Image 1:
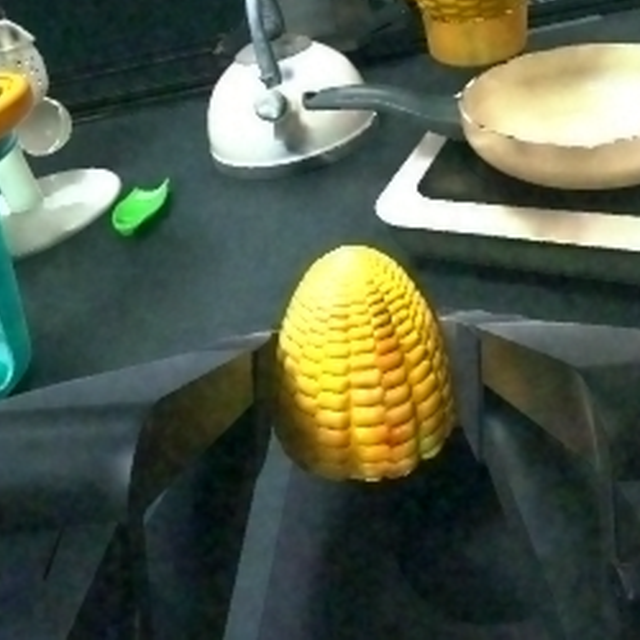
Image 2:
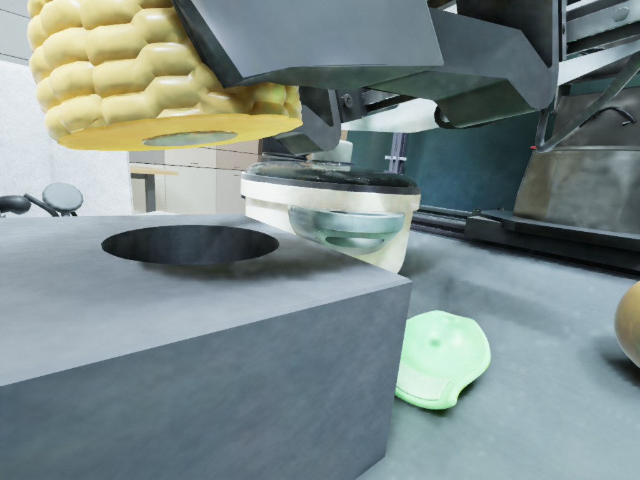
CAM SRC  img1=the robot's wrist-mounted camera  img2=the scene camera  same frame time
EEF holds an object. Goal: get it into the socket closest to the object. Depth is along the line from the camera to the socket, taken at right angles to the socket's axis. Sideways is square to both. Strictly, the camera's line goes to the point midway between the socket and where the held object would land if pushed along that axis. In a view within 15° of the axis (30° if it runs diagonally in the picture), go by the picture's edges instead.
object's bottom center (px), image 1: [364, 410]
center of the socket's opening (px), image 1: [481, 509]
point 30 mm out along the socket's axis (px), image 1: [464, 413]
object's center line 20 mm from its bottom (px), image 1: [357, 330]
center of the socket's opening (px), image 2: [199, 240]
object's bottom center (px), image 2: [194, 139]
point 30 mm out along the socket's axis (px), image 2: [198, 120]
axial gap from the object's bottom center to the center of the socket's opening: 23.9 mm
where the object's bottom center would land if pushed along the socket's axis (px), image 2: [195, 267]
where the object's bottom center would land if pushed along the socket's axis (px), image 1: [384, 482]

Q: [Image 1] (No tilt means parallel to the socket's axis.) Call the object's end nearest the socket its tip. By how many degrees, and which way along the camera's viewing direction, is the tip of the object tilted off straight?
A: 8.8° toward the camera

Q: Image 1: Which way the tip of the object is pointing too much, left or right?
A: It points too much to the left.

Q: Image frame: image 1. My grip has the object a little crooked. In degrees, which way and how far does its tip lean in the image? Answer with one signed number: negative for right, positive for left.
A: 7.9°

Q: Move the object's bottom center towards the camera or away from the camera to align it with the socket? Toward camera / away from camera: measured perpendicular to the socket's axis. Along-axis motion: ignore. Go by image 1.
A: towards

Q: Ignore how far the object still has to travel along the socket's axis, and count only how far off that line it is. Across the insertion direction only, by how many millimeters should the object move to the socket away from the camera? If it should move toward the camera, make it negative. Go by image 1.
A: -11.3 mm

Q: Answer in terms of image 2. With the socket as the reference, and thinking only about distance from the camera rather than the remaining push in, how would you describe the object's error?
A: Closer to the camera than the target
